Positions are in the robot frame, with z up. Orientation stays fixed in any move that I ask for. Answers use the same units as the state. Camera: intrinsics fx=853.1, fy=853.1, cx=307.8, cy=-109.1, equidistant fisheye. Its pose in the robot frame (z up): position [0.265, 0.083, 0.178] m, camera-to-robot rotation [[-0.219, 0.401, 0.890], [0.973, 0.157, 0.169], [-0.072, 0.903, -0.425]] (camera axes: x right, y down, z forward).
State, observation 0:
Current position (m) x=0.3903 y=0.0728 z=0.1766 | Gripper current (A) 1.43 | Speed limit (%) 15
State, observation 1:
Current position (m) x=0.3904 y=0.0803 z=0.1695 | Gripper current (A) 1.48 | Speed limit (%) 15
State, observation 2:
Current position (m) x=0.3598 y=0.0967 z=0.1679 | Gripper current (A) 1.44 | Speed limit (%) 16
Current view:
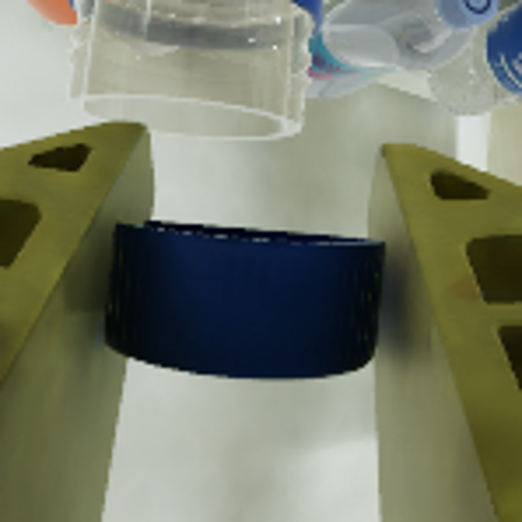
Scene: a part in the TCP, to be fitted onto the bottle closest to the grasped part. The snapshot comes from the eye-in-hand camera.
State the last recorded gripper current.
1.44 A
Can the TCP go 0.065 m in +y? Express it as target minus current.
x=0.0000 y=0.0650 z=0.0000
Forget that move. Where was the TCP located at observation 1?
x=0.3904 y=0.0803 z=0.1695
